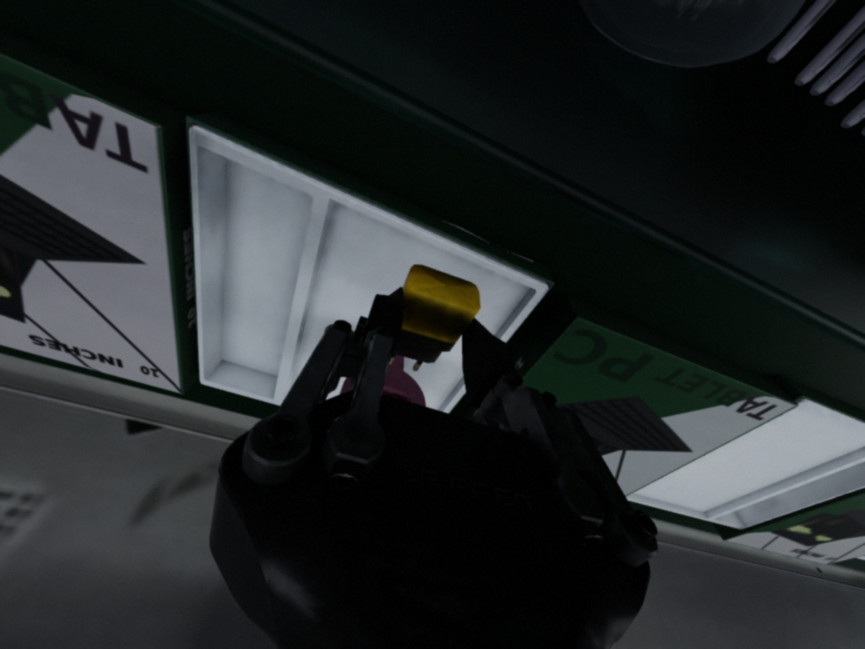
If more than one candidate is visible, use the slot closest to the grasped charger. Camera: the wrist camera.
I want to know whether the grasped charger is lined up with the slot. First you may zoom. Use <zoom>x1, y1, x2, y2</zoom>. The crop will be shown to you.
<zoom>270, 180, 520, 430</zoom>
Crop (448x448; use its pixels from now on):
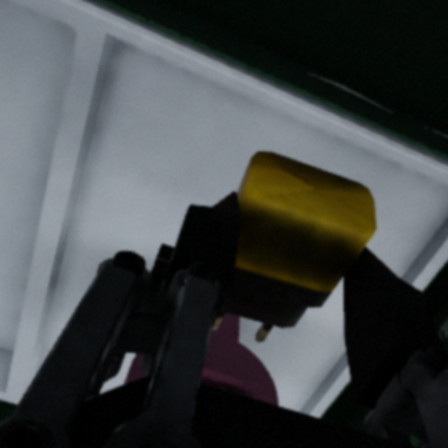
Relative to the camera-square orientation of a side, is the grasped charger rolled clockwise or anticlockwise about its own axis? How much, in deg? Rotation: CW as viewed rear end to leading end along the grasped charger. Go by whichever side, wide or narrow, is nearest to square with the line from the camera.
anticlockwise, 17.2 deg
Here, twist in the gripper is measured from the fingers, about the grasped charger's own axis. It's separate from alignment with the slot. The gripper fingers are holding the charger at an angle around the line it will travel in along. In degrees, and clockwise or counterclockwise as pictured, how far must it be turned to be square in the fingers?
3.1 degrees, clockwise
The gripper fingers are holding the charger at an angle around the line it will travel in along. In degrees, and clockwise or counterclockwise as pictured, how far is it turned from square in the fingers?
3.1 degrees, counterclockwise
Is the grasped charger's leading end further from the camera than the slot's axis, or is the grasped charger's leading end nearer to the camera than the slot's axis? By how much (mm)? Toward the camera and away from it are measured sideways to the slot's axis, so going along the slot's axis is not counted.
further, 2.9 mm
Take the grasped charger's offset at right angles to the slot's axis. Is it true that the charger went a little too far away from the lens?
Yes
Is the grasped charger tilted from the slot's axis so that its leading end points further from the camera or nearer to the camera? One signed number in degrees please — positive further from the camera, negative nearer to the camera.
8.7
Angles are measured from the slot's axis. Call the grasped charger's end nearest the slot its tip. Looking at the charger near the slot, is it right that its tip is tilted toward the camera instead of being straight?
No
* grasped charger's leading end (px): [235, 334]
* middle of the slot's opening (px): [207, 387]
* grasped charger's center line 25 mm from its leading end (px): [257, 295]
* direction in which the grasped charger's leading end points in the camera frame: [-0.36, 0.62, 0.69]
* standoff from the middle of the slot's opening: 30.5 mm
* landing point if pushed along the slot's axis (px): [209, 382]
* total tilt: 8.8 deg
